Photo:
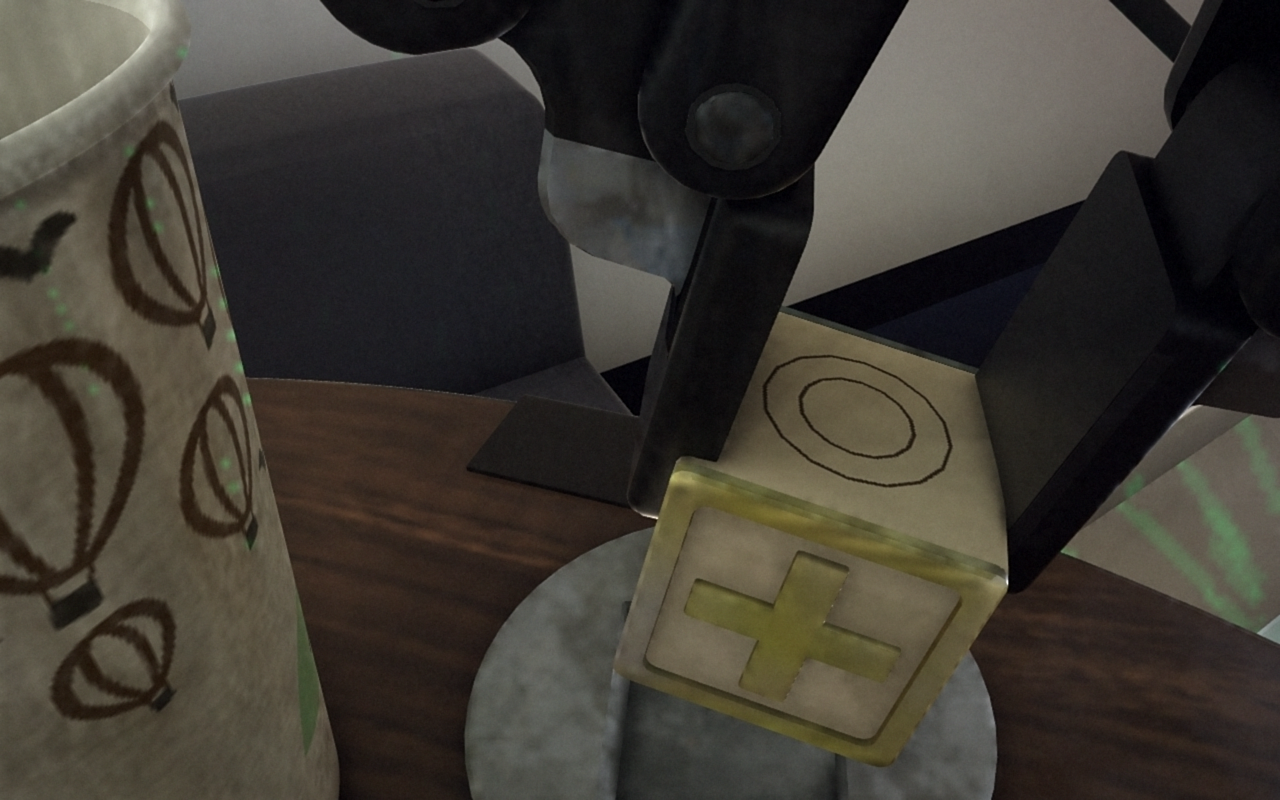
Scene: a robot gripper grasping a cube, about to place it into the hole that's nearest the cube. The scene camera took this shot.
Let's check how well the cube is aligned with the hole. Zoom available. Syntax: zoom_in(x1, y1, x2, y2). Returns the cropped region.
zoom_in(480, 80, 1200, 800)
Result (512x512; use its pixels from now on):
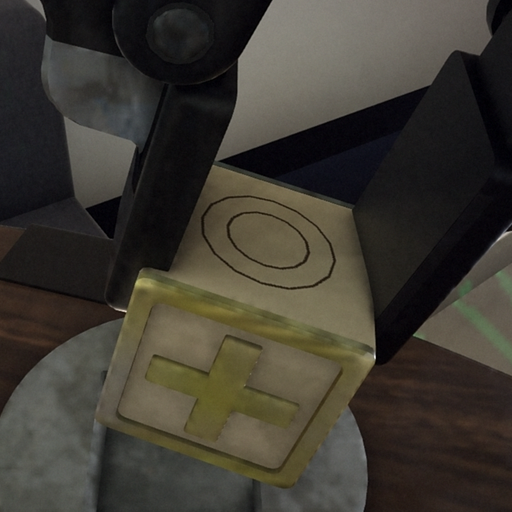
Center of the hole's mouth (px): [173, 439]
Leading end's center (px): [206, 377]
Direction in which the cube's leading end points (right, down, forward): [-0.20, 0.76, 0.62]
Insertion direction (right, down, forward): [0.07, 0.79, 0.61]
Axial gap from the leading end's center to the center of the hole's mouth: 3.1 cm
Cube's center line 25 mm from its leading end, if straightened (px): [207, 255]
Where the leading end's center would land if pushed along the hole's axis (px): [205, 489]
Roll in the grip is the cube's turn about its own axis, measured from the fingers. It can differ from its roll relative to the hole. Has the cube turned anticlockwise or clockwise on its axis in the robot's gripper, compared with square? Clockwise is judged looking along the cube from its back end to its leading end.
Clockwise
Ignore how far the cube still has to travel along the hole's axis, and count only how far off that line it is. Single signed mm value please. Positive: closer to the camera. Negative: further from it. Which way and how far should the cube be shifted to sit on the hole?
-11
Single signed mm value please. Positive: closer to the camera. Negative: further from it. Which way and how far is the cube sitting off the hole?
11
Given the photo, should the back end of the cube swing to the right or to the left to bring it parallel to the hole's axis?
Left
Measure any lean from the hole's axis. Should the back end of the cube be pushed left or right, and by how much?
Left, 16°
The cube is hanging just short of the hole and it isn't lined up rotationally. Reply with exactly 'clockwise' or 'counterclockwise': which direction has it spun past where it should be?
clockwise
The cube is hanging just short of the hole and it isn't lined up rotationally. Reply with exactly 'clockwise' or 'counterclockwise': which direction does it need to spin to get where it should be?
counterclockwise
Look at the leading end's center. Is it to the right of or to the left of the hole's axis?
Right
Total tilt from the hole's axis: 16°
